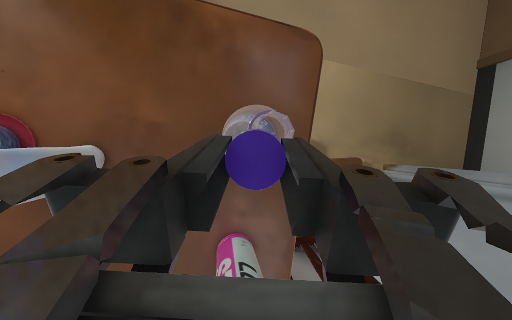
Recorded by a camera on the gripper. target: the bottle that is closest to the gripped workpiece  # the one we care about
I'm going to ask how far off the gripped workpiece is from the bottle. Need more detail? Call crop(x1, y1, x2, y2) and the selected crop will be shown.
crop(190, 90, 340, 240)
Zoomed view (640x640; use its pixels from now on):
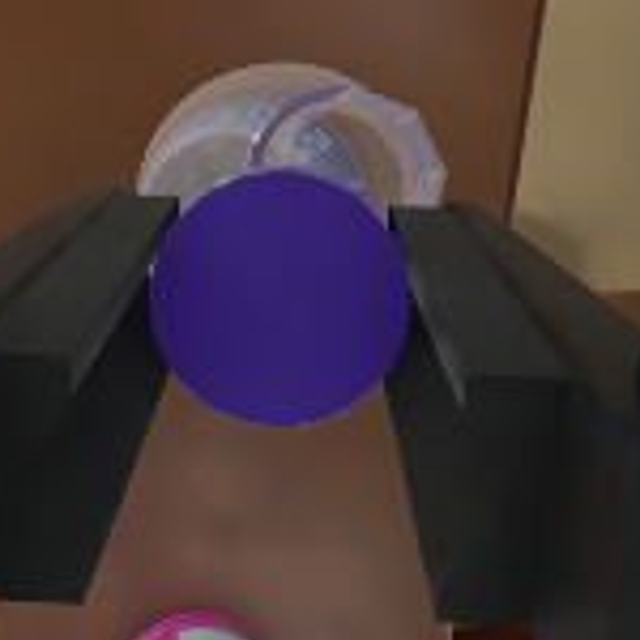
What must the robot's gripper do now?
Swing the gripped workpiece's tail end 12° right and 8° toward the top of the picture, pivoting on its leading end. Shift the gripped workpiece 14 mm right and 16 mm toward the top of the picture. Then guide it straight on.
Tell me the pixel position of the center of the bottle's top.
(360, 179)
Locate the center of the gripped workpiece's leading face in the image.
(280, 288)
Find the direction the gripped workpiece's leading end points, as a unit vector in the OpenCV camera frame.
[0.02, -0.18, 0.98]
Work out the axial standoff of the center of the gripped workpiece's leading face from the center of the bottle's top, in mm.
10 mm
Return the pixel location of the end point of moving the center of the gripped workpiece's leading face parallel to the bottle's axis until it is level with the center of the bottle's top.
(267, 285)
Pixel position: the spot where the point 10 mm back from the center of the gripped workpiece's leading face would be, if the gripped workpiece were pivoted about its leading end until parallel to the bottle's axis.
(295, 291)
